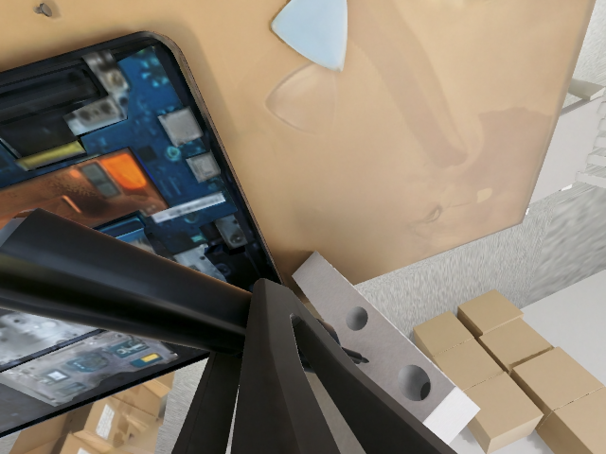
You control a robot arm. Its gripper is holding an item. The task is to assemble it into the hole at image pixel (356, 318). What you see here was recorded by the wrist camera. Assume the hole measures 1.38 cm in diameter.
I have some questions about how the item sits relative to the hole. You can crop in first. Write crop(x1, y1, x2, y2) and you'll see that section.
crop(250, 234, 470, 454)
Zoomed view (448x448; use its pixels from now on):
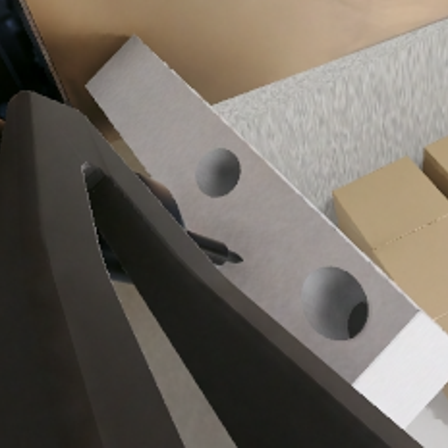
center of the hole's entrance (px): [217, 172]
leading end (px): [241, 260]
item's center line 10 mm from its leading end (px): [218, 253]
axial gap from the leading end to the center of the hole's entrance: 4 mm
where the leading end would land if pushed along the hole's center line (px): [249, 264]
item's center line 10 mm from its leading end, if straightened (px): [221, 247]
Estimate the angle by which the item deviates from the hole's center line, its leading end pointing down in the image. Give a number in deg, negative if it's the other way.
-8
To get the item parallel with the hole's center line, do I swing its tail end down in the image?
no
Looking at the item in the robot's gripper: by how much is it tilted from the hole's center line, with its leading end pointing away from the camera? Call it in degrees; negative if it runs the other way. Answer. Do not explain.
0
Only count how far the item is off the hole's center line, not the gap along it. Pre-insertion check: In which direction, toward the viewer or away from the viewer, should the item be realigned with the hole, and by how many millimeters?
Away from the viewer, 20 mm
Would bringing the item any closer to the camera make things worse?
Yes
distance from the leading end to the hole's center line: 25 mm
